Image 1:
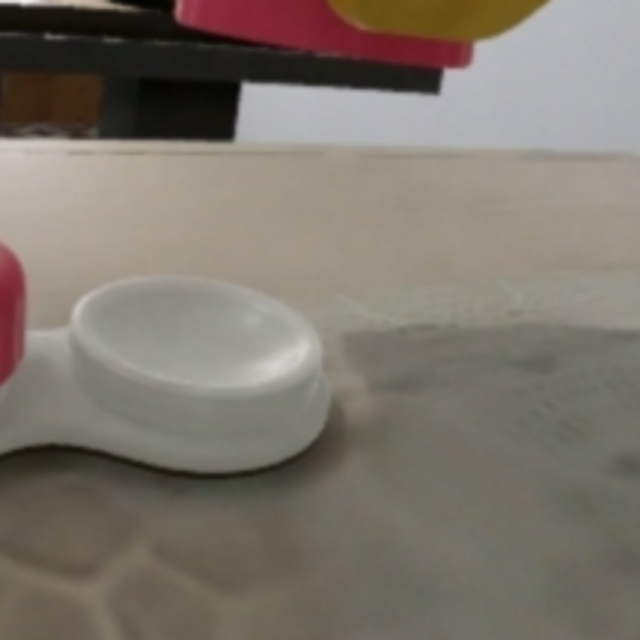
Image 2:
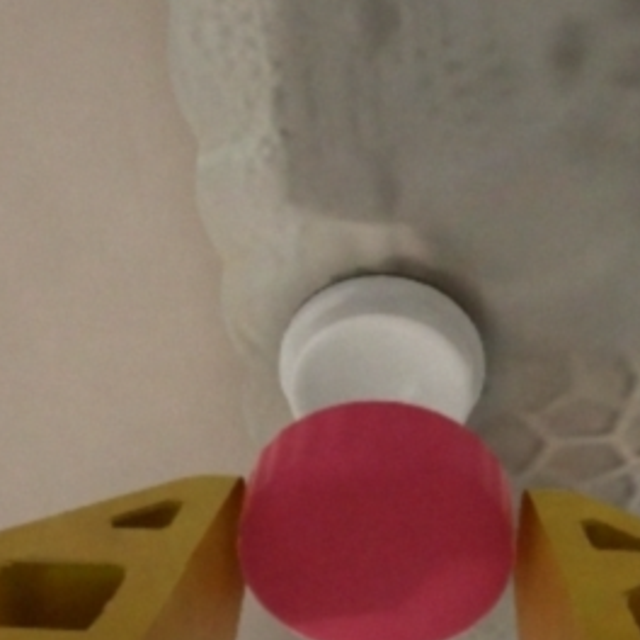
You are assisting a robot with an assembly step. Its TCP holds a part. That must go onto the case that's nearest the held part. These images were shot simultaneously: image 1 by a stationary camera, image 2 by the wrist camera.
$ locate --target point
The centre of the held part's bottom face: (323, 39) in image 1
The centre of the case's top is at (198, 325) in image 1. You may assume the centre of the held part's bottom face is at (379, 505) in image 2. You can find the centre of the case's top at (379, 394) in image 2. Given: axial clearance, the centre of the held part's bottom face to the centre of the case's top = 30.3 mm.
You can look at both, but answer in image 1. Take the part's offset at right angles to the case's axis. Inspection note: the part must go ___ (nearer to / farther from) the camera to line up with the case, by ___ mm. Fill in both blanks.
Nearer to, 2.3 mm
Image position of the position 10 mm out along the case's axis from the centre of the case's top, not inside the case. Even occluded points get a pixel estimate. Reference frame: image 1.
(212, 235)
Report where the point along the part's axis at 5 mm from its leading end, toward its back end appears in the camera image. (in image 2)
(376, 540)
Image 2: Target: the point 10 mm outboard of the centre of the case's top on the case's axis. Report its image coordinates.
(376, 441)
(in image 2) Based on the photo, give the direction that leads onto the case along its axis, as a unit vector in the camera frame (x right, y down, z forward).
[0.01, -0.47, 0.88]
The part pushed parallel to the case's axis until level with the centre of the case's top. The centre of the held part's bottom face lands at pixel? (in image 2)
(388, 346)
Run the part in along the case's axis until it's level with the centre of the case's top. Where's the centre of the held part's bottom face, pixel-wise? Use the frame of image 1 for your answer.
(274, 328)
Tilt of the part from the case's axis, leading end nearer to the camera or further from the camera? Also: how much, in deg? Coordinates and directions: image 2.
0°
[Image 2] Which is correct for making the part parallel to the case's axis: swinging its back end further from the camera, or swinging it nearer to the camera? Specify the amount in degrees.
0°
